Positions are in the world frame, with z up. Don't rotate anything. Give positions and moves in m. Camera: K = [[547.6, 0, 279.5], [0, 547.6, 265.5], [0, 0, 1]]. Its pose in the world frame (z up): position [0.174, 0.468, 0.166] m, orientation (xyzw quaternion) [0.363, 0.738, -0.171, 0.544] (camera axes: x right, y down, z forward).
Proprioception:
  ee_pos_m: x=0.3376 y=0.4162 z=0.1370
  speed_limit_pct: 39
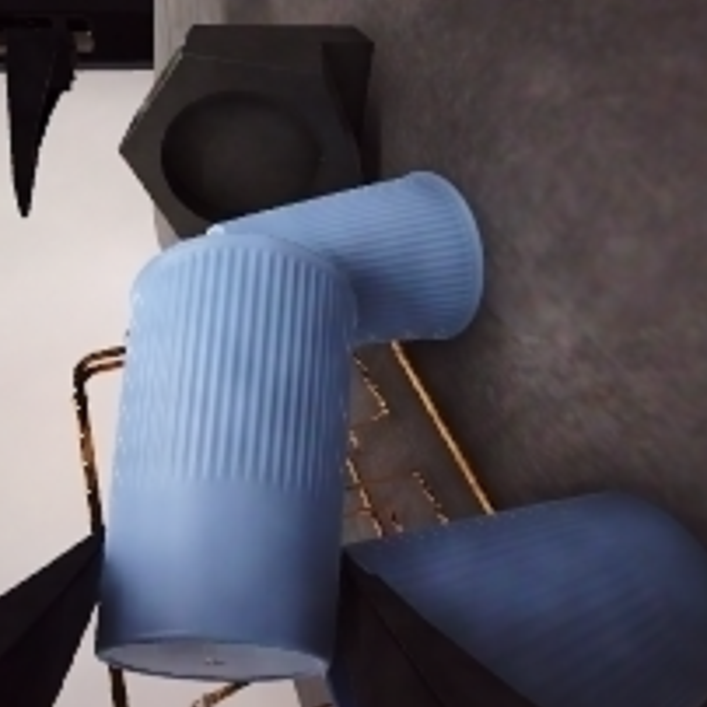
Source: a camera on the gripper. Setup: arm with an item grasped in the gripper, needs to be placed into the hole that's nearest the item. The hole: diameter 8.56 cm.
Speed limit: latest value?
39%

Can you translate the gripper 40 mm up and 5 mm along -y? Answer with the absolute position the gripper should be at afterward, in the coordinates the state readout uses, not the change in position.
x=0.3376 y=0.4112 z=0.1770
